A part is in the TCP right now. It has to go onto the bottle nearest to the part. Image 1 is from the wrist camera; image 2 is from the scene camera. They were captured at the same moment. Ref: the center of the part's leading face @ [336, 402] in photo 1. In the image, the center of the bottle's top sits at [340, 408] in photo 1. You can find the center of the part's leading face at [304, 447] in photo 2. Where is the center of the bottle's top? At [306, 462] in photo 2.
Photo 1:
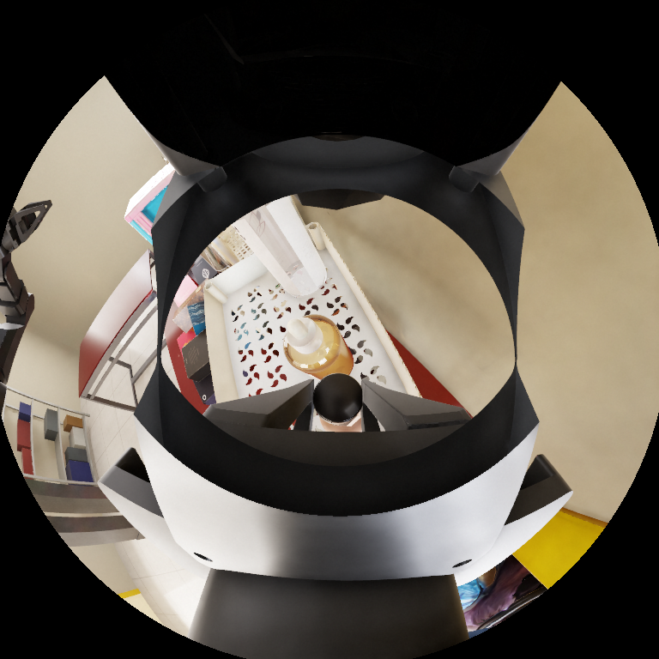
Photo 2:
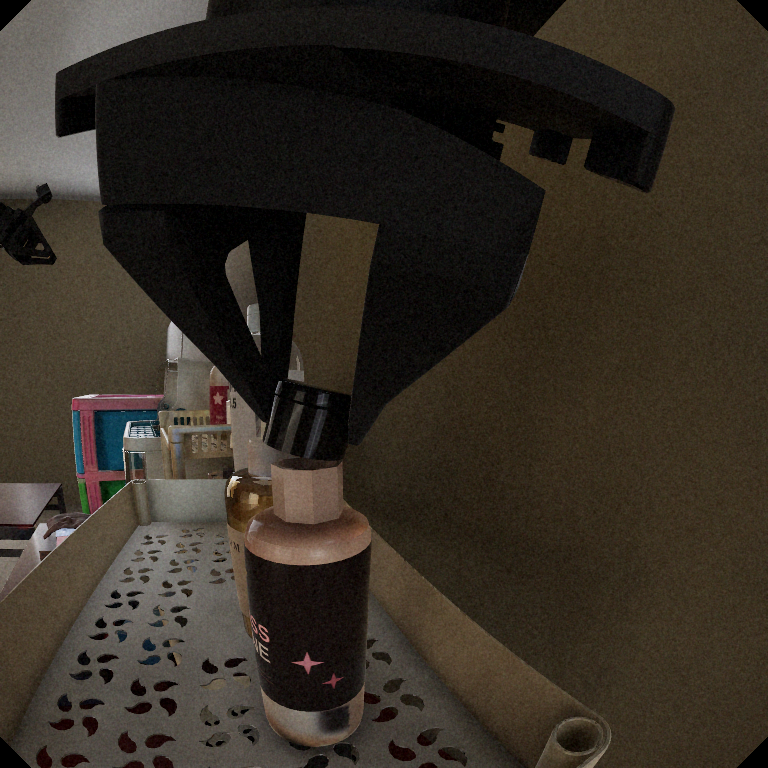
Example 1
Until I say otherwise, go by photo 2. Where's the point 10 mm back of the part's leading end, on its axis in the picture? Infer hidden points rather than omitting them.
[310, 416]
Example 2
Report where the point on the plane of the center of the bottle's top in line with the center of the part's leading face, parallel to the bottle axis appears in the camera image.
[304, 459]
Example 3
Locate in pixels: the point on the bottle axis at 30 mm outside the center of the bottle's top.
[306, 362]
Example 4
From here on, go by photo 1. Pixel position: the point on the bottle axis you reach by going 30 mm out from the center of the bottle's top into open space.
[327, 404]
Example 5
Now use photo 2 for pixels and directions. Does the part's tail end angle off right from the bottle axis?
Yes
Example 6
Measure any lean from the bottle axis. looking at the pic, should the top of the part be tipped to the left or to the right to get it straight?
left
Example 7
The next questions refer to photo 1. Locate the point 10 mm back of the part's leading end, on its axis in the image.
[336, 400]
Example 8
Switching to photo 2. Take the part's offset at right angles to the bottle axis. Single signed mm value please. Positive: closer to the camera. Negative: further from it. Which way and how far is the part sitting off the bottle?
-4
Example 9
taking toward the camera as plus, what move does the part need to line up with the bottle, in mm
+4 mm
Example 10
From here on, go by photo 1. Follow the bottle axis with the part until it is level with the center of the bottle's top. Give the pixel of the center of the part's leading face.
[337, 402]
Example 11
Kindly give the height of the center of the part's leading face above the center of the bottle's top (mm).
4
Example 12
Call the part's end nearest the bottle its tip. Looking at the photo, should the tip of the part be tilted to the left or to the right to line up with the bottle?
To the right.
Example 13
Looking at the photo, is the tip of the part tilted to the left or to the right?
To the left.
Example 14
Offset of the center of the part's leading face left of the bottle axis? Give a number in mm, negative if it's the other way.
2
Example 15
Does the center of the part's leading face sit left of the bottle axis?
Yes
